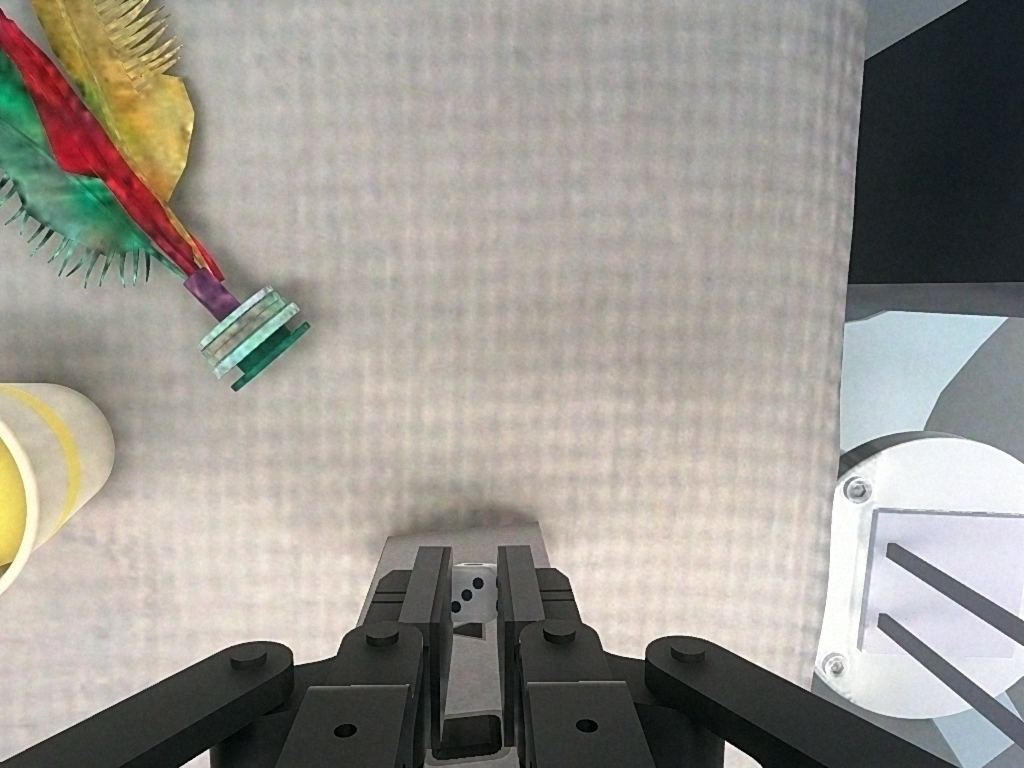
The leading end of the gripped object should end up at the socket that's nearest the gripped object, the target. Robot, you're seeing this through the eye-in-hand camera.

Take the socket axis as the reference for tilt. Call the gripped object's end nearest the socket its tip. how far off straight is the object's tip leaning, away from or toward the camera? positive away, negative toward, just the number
-16°
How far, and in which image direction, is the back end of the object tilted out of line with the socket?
6° to the right
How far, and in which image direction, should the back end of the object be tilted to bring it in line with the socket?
6° to the left
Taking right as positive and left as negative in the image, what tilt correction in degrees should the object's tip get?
6°
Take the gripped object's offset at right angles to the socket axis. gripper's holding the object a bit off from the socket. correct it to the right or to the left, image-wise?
to the left
